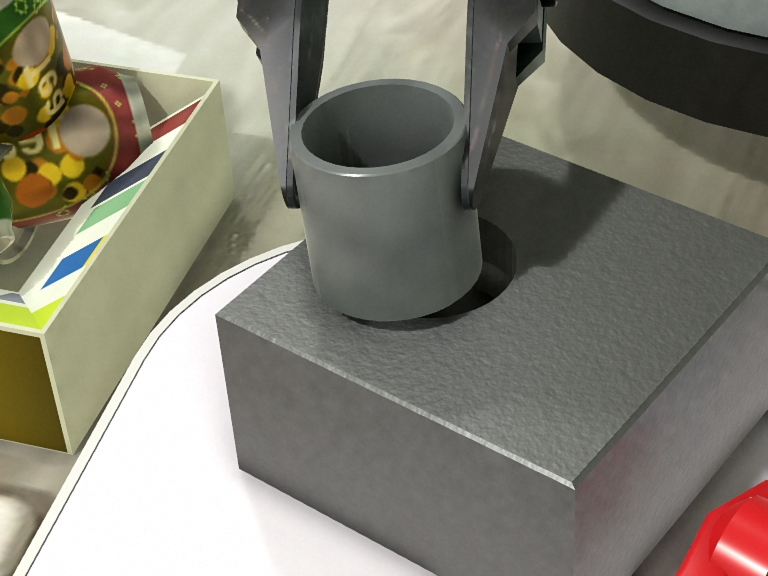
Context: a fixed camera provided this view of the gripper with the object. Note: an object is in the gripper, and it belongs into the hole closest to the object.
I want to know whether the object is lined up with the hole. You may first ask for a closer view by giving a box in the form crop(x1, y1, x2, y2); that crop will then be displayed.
crop(220, 40, 610, 430)
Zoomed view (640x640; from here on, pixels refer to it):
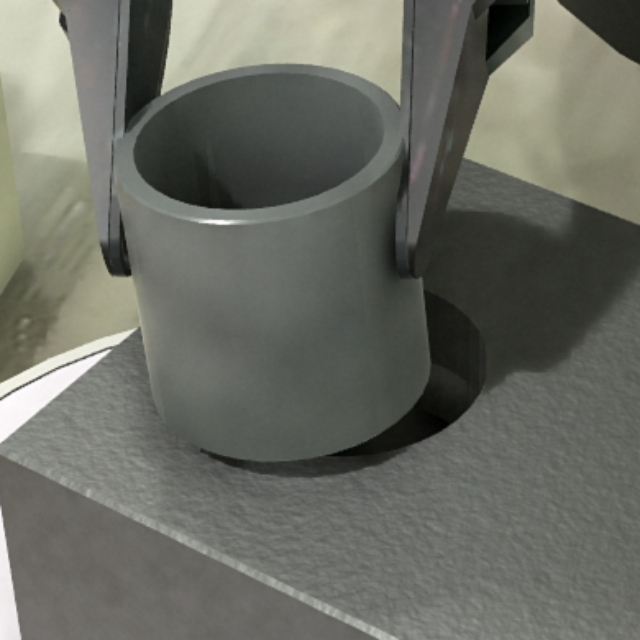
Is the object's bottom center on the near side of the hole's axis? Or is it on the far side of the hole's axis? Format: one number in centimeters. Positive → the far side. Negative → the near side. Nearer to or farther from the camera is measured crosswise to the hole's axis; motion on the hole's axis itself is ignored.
-0.55
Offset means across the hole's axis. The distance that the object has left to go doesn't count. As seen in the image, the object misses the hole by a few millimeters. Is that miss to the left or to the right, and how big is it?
To the left, 6.8 mm
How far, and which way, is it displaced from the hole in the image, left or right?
6.8 mm left
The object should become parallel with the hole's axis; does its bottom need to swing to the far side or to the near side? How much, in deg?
3° to the far side
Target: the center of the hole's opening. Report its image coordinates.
[347, 363]
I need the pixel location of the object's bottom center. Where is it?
[291, 375]
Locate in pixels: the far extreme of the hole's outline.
[342, 277]
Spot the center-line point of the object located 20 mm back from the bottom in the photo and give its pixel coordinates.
[272, 235]
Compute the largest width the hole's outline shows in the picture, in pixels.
280
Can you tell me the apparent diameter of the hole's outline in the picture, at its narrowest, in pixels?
178
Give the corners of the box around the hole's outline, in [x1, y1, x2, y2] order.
[208, 277, 488, 456]
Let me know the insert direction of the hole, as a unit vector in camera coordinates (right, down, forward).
[0.06, 0.76, 0.65]
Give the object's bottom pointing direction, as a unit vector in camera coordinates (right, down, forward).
[0.12, 0.79, 0.60]
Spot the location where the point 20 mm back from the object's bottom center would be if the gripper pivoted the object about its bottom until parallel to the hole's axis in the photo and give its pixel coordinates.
[282, 240]
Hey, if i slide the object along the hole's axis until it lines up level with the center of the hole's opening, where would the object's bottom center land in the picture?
[292, 396]
